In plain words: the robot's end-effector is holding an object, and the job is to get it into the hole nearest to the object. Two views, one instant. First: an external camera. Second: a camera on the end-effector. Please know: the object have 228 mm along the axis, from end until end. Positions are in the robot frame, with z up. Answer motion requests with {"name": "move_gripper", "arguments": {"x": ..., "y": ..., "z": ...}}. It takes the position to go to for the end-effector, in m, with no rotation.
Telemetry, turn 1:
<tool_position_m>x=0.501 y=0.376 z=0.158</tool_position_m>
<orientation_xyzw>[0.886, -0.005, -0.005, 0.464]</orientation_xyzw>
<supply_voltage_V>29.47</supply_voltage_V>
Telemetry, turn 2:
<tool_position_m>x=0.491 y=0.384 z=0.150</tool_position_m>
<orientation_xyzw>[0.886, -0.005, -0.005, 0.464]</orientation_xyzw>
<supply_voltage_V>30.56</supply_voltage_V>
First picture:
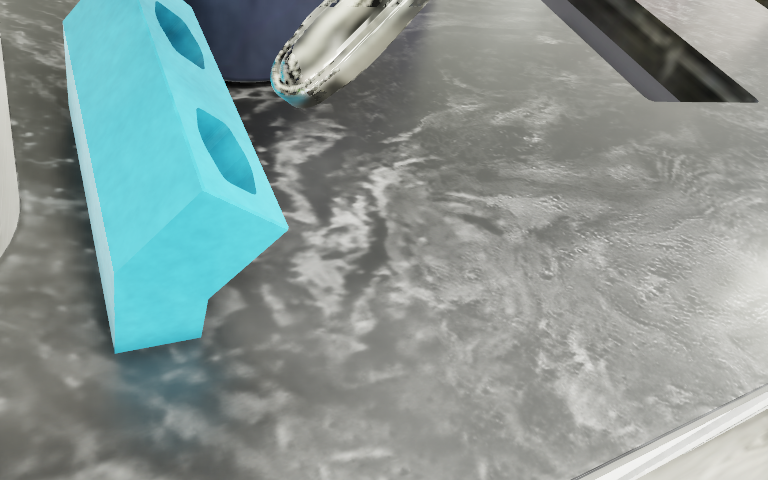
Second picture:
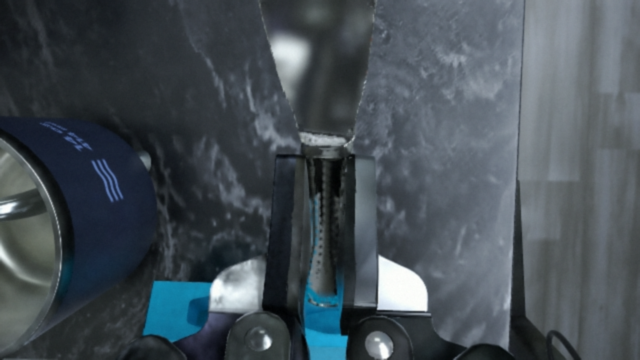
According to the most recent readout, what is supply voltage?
30.56 V

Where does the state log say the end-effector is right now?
x=0.491 y=0.384 z=0.150
